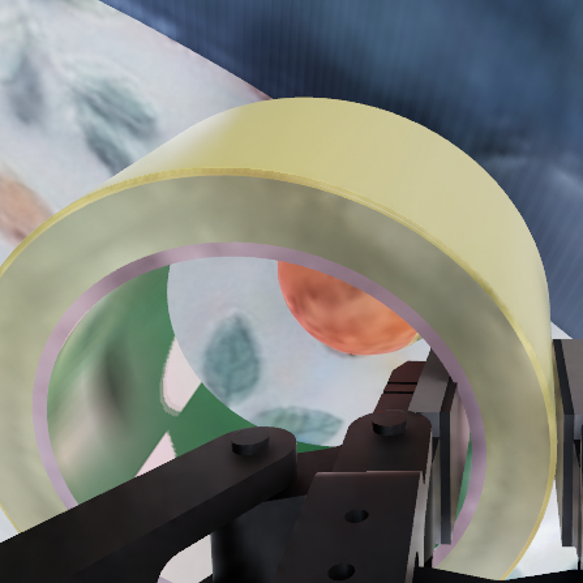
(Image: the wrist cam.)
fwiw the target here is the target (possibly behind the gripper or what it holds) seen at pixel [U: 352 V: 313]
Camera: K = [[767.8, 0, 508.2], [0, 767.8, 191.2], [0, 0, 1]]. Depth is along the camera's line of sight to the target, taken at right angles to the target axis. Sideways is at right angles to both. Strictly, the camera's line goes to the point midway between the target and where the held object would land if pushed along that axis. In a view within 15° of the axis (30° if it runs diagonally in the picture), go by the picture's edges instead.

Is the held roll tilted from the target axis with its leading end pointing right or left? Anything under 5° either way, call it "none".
none

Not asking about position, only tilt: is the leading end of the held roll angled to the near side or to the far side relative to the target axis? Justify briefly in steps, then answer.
If it were straight, the held roll would be seen about 37° from end-on
It's seen about 33° from end-on
Its tail end leans 37 - 33 = 4° to the near side, so its leading end points to the far side
Answer: Far side

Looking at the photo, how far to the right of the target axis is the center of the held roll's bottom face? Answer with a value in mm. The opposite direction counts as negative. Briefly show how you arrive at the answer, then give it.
Leading end at (326, 315), target at (352, 313)
Gap along the axis ≈ 6.5 mm
Pushed straight on, it lands at (333, 299)
Its miss has a component of 22.3 px left
Scale that way ≈ 4.19 px/mm
Offset = 22.3 / 4.19 = 5.3 mm
Answer: -5.3

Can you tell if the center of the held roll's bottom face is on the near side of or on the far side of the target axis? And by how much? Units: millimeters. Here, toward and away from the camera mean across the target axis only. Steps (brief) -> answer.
Leading end at (326, 315), target at (352, 313)
Gap along the axis ≈ 6.5 mm
Pushed straight on, it lands at (333, 299)
Its miss has a component of 6.6 px to the near side
Scale that way ≈ 3.42 px/mm
Offset = 6.6 / 3.42 = 1.9 mm
Answer: 1.9 mm to the near side
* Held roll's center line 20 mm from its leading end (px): (303, 362)
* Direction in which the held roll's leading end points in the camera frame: [0.02, -0.34, 0.94]
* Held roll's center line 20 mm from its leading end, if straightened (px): (303, 370)
